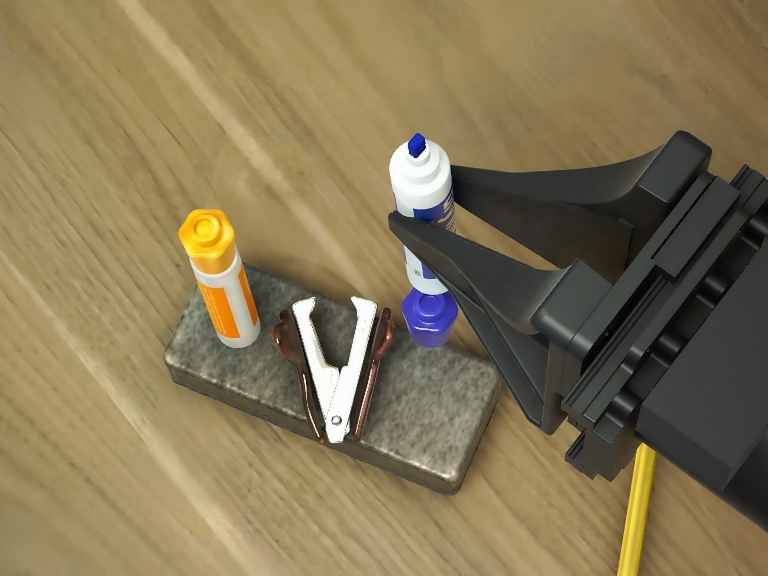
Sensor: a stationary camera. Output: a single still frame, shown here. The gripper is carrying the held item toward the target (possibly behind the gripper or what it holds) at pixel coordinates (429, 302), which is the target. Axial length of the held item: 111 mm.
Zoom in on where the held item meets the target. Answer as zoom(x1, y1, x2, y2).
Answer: zoom(380, 240, 490, 350)
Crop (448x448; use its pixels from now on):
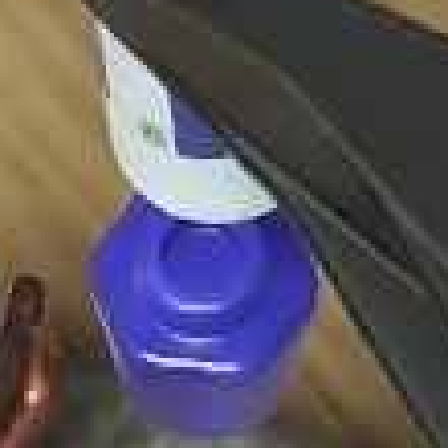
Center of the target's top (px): [201, 253]
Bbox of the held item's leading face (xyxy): [110, 17, 328, 224]
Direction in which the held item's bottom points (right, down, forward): [0.07, 0.32, 0.95]
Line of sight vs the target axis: 17°
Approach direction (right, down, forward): [0.04, 0.30, 0.95]
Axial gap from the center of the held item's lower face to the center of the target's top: 32 mm
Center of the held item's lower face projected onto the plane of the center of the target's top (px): [226, 240]
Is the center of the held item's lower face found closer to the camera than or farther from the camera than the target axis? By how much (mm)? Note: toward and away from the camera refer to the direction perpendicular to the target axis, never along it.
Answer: Farther, 1 mm
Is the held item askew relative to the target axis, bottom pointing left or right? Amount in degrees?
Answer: Right, 1°
